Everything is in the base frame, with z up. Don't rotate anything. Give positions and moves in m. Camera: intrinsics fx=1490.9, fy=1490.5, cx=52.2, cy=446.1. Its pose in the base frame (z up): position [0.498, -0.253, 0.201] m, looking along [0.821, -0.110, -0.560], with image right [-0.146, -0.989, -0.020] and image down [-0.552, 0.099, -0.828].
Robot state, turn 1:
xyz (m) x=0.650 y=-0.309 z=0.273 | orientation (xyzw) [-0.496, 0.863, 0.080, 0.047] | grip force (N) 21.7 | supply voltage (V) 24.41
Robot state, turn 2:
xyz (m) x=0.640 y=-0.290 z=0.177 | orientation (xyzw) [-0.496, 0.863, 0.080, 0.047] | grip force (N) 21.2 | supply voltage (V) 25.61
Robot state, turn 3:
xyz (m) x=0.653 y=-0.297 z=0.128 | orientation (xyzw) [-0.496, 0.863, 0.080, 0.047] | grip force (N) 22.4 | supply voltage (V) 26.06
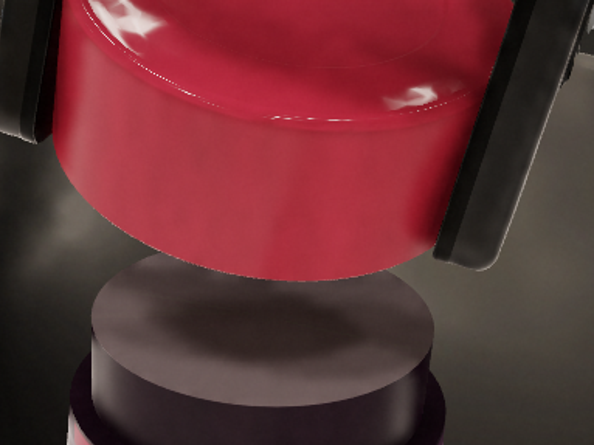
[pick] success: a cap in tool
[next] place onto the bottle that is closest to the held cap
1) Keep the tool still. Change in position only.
x=0.000 y=0.000 z=0.000
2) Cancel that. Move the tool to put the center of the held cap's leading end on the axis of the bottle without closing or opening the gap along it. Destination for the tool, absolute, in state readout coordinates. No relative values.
x=0.650 y=-0.297 z=0.128
